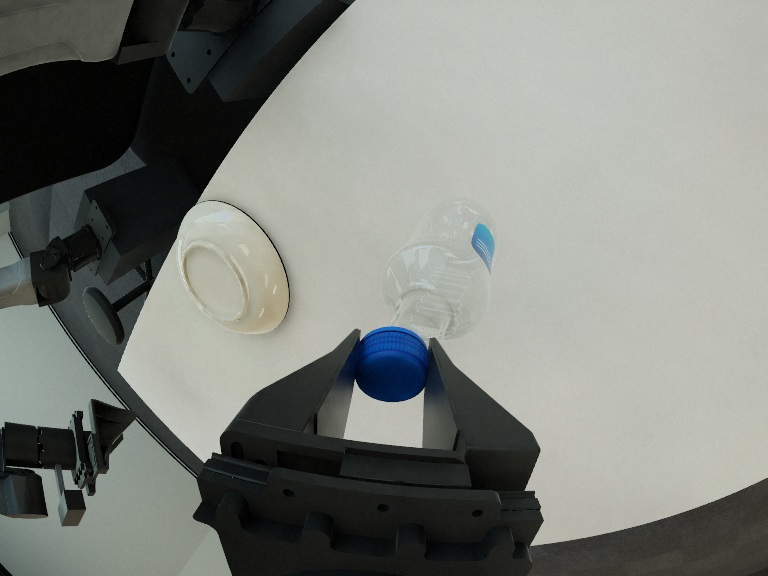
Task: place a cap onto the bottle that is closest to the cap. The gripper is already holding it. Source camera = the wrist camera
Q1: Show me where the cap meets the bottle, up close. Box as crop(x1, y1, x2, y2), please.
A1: crop(340, 250, 500, 410)
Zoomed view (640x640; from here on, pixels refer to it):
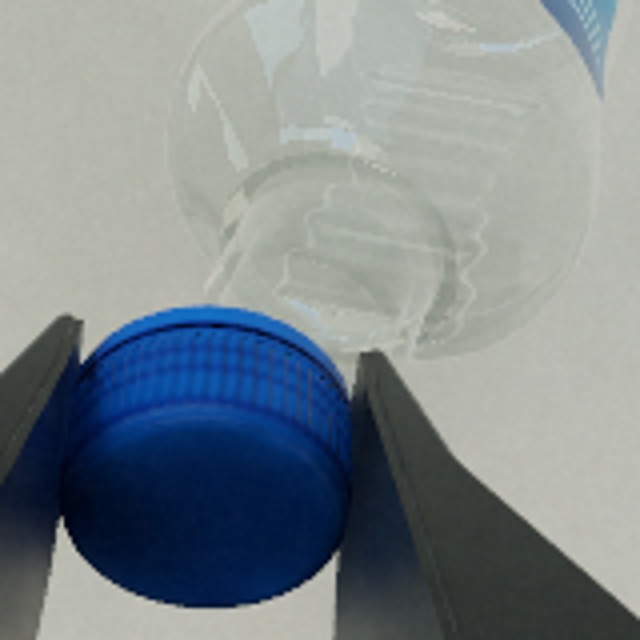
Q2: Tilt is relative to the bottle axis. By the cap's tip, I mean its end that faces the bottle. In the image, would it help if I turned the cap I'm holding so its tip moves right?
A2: Yes
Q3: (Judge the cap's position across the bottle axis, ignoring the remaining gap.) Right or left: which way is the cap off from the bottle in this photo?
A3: It's off to the left.
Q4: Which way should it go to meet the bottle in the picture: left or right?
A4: Right
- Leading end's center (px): [210, 416]
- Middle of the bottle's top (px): [301, 335]
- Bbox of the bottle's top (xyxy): [198, 242, 408, 419]
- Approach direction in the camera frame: [0.34, -0.49, 0.80]
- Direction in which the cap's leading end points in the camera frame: [0.06, -0.52, 0.85]
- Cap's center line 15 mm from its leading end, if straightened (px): [163, 504]
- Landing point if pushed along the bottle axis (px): [258, 324]
